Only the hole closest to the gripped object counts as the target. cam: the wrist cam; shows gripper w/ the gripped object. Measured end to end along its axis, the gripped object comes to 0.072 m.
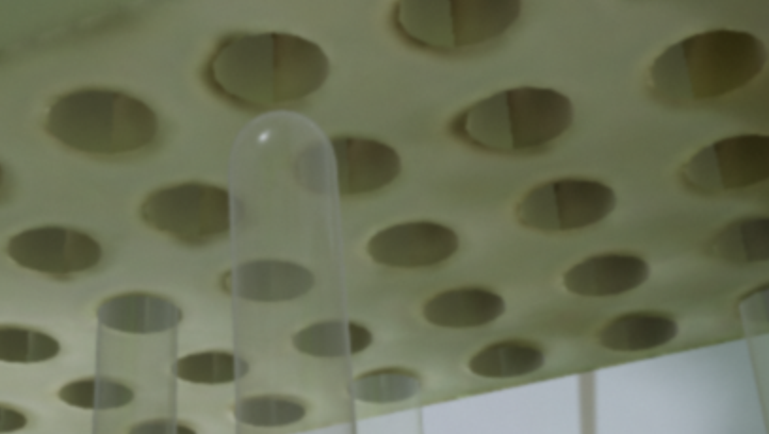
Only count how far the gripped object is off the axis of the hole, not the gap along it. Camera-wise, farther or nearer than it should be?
Farther

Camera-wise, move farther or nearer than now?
Nearer

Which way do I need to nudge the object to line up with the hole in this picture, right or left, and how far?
Left, 0.7 mm
